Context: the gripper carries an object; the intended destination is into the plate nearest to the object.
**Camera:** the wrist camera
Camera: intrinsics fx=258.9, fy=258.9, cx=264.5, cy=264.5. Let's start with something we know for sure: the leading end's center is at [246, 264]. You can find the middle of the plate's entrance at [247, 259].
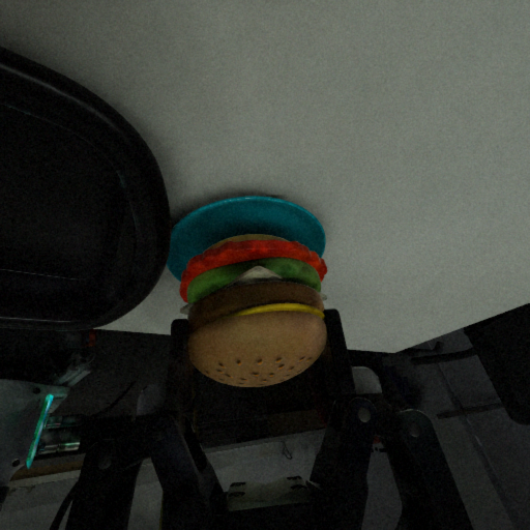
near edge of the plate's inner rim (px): [239, 201]
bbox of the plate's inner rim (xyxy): [167, 201, 320, 295]
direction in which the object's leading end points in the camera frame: [-0.13, -0.86, 0.50]
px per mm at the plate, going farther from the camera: 0.9
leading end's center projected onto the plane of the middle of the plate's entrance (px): [245, 253]
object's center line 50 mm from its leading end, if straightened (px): [258, 347]

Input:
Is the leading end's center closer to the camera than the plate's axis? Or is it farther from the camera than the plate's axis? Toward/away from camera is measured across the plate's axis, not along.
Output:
closer

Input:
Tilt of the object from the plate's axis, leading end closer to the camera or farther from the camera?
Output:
closer

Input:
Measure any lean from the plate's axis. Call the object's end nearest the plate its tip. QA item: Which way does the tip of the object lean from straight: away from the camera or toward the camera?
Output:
The tip leans 4.7° toward the camera.

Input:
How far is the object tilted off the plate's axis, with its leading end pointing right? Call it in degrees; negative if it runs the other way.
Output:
+0.8

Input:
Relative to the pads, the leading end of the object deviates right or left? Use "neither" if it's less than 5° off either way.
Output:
neither

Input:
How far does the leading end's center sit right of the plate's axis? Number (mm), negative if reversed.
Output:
-0.7

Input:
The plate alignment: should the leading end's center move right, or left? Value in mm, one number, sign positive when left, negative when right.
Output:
-0.7
